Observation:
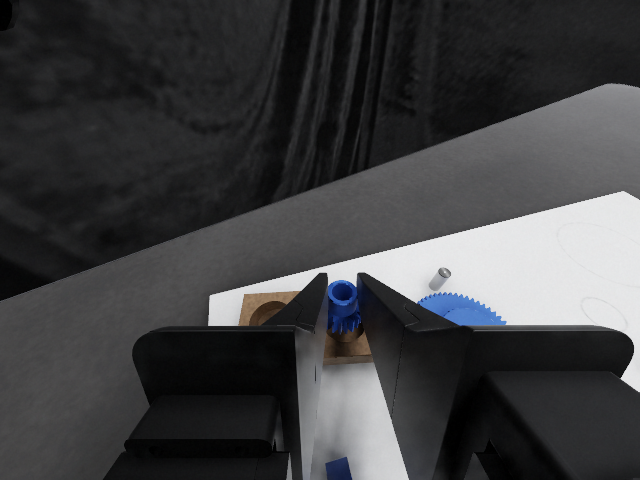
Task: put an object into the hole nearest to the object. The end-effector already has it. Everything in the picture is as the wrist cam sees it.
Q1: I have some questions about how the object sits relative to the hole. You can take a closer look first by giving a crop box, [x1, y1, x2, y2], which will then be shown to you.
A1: [280, 270, 390, 380]
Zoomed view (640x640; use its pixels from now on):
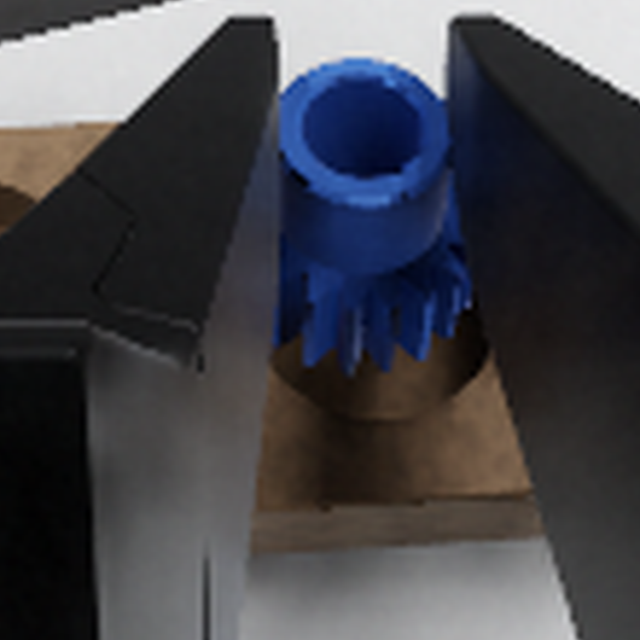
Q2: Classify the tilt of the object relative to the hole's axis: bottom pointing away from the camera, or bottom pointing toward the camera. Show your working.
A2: If it were straight, the object would be seen about 21° from end-on
It's seen about 33° from end-on
Its top leans 33 - 21 = 12° away from the camera, so its bottom points toward the camera
Final answer: Toward
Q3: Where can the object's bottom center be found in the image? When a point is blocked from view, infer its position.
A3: (352, 262)
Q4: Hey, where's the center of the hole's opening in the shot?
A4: (371, 279)
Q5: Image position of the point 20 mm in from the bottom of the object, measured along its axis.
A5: (362, 129)
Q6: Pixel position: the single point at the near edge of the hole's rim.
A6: (356, 418)
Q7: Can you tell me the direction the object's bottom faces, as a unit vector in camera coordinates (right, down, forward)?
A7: [0.02, 0.78, 0.62]
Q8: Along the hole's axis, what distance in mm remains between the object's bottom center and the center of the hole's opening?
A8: 2.9 mm
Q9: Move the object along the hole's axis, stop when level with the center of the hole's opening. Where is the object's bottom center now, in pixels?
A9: (351, 274)
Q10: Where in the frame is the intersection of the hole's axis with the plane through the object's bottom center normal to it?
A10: (372, 268)
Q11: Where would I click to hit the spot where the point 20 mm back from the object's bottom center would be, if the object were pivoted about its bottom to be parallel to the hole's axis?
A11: (361, 172)
